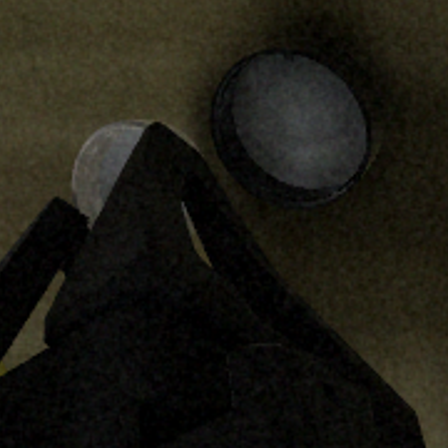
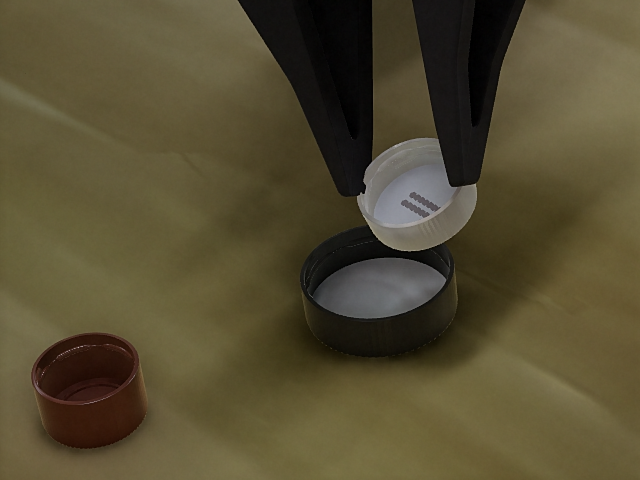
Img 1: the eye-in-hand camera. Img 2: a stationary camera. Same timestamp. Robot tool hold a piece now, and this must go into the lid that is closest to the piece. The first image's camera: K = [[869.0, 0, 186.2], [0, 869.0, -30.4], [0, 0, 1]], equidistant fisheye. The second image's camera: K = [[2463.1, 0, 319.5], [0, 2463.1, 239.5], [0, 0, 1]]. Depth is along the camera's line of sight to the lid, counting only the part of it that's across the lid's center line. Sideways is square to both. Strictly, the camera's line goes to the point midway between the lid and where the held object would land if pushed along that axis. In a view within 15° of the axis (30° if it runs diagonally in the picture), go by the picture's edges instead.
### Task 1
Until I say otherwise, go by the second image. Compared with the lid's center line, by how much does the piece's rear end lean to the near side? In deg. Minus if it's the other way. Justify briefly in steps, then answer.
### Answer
Leading end at (424, 207)
10 mm back along its center line: (411, 184)
If it were straight, that would be at (420, 177)
The difference has a component of 3.9 px to the near side
At about 2.28 px/mm, that's 3.9 / 2.28 = 1.7 mm
Its rear end leans asin(1.7 / 10) = 10° that way, so its leading end points to the far side
Answer: 10

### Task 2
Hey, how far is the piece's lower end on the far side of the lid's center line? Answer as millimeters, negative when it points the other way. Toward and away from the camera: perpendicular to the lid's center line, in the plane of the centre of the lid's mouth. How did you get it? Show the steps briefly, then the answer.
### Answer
The second image: leading end at (424, 207), lid at (376, 270)
The first image: leading end at (152, 185), lid at (287, 132)
Let g be the gap along the axis, d the offset away from the second image's camera, and s the offset to the right in the second image
s ≈ 14.9 mm
In the second image it looks 15.0 mm out along the axis: 0.78 g + 0.63 d - 0.01 s = 15.0
In the first image it looks -12.0 mm across the axis (down is positive): 0.98 d + 0.21 s = -12.0
Solving: g = 31.9 mm, d = -15.4 mm
Answer: -15.4
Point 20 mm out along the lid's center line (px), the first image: (256, 161)
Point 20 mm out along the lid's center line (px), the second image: (369, 214)
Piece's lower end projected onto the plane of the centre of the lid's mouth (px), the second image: (434, 299)
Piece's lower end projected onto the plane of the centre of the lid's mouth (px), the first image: (212, 139)

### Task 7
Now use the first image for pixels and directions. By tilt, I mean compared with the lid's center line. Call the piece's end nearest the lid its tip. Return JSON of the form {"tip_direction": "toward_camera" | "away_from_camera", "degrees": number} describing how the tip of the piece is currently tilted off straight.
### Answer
{"tip_direction": "away_from_camera", "degrees": 12}

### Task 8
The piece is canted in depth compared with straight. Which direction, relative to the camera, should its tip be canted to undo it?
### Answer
Toward the camera
